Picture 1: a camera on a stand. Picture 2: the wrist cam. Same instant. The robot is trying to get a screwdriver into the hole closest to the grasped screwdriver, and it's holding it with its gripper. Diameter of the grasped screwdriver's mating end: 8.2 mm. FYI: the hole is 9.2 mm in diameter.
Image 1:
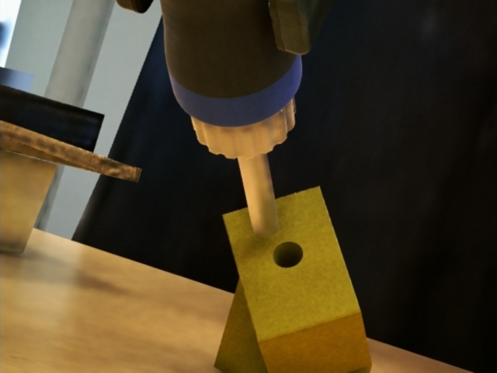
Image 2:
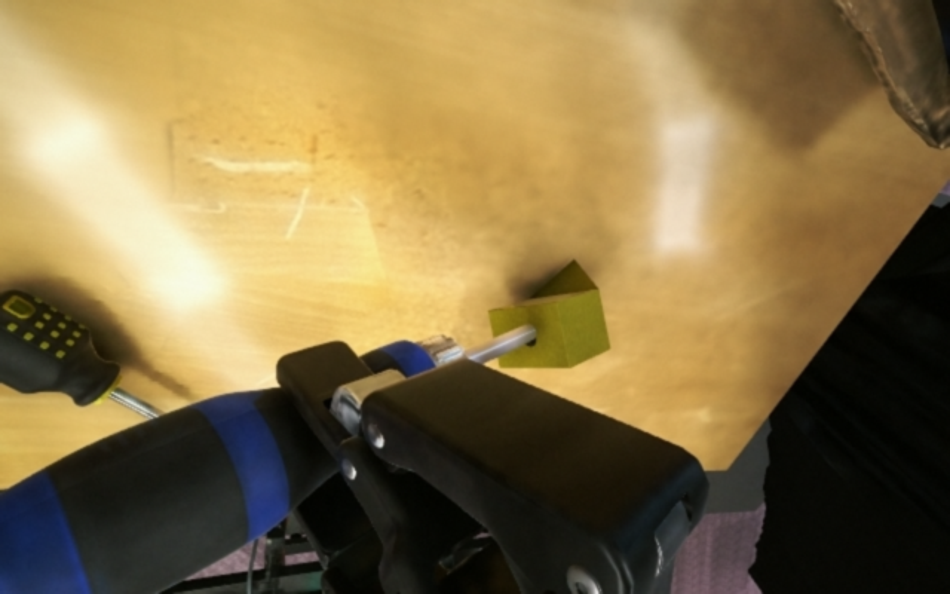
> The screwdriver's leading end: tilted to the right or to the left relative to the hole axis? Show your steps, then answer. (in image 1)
Leading end at x=265, y=227
50 mm back along its center line: x=246, y=125
If it were straight, that would be at x=238, y=131
The difference has a component of 9.9 px to the right
At about 3.7 px/mm, that's 9.9 / 3.7 = 2.7 mm
Its tail end leans asin(2.7 / 50) = 3° that way, so its leading end points to the left
Answer: left
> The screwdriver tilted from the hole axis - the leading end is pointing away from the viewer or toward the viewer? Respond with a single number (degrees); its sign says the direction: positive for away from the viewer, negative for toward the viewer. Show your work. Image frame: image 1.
Leading end at x=265, y=227
50 mm back along its center line: x=246, y=125
If it were straight, that would be at x=238, y=131
The difference has a component of 4.1 px away from the viewer
At about 2.98 px/mm, that's 4.1 / 2.98 = 1.4 mm
Its tail end leans asin(1.4 / 50) = 2° that way, so its leading end points toward the viewer
Answer: -2
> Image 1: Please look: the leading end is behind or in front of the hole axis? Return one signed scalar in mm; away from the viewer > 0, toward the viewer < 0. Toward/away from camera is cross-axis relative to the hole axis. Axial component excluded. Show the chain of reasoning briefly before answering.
Image 1: leading end at x=265, y=227, hole at x=287, y=254
Image 2: leading end at x=529, y=332, hole at x=529, y=337
Let g be the gap along the axis, d the offset away from image 1's camera, and s the offset to the right in image 1
s ≈ -4.1 mm
In image 1 it looks 9.6 mm out along the axis: 0.52 g + 0.86 d + 0.01 s = 9.6
In image 2 it looks -1.2 mm out along the axis: 0.67 g - 0.72 d + 0.17 s = -1.2
Solving: g = 6.8 mm, d = 7.1 mm
Answer: 7.1
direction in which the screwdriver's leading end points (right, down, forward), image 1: [0.11, 0.57, 0.81]
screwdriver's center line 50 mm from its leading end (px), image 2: x=453, y=366
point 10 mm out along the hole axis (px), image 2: x=515, y=342
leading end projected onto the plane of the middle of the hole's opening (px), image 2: x=538, y=328
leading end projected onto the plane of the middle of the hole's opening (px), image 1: x=269, y=238
